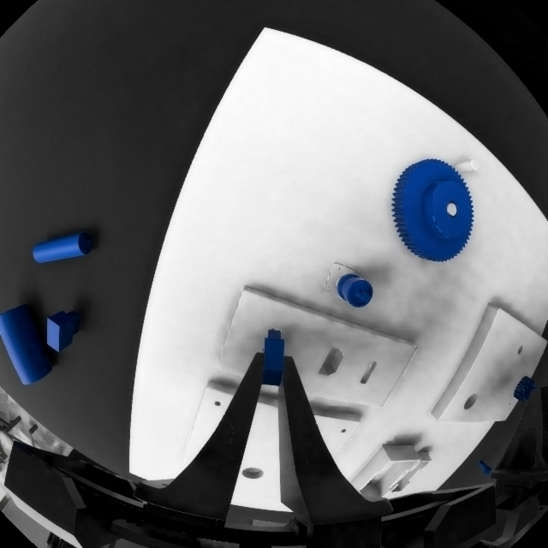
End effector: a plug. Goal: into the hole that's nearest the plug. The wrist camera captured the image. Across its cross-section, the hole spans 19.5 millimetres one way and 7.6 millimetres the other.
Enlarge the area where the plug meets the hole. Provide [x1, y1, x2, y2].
[210, 290, 310, 390]
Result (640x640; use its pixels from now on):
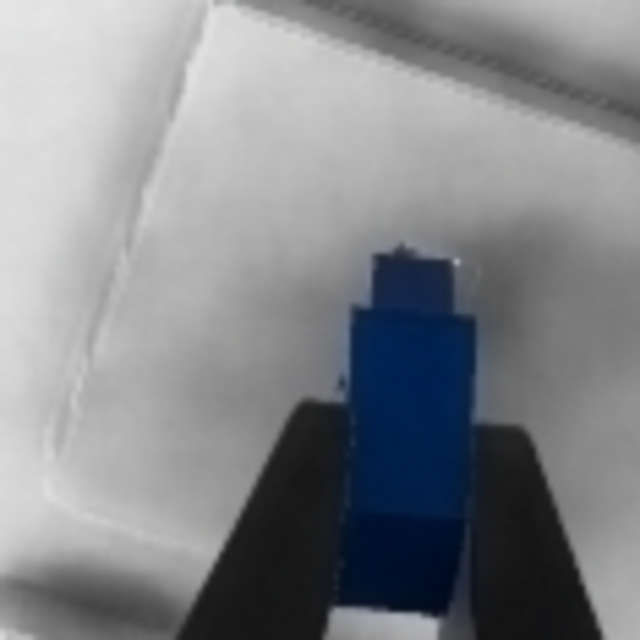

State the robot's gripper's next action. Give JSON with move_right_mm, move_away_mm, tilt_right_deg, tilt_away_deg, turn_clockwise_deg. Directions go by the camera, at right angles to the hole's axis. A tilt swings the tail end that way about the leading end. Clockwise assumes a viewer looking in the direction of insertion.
{"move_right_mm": -0.4, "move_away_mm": 2.0, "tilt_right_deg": 4, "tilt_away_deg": -9, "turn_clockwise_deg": 15}

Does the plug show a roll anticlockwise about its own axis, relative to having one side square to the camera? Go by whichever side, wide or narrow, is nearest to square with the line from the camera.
no

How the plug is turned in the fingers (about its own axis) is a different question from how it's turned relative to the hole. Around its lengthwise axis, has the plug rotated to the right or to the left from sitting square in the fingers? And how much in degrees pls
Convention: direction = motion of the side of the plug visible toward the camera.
left, 1.9 degrees

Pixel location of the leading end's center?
(401, 348)

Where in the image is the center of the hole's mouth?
(398, 356)

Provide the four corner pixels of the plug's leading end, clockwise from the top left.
(373, 252), (453, 260), (428, 435), (353, 429)

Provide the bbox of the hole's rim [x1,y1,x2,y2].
[317, 243, 482, 461]

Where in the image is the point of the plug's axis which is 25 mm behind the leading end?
(397, 553)

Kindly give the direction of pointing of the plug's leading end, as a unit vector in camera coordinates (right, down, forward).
[0.01, -0.34, 0.94]

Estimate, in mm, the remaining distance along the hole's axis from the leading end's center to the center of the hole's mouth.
2.5 mm

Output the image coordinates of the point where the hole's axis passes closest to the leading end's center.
(399, 369)

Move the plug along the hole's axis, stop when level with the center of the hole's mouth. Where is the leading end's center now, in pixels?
(400, 335)
